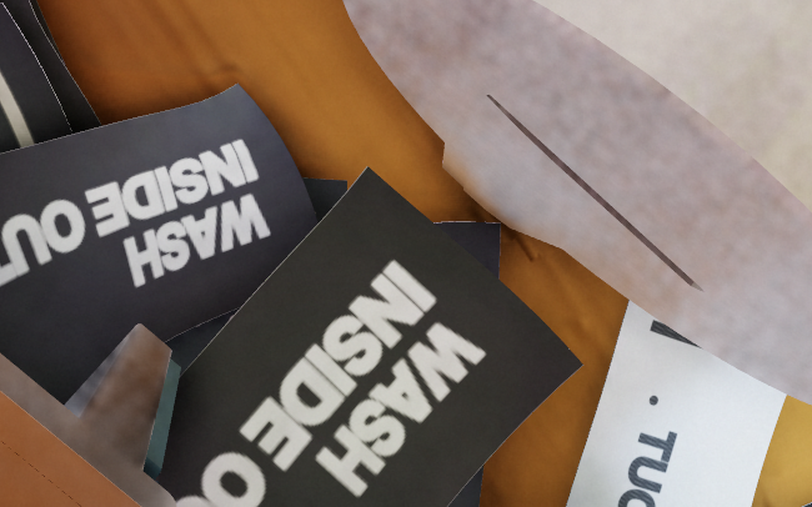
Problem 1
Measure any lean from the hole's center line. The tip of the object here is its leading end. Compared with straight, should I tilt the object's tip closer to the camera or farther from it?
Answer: Farther from the camera.
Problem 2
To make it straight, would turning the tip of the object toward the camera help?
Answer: No
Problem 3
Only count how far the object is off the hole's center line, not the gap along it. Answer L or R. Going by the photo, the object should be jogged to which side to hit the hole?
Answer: R
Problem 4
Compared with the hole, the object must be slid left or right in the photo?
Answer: Right
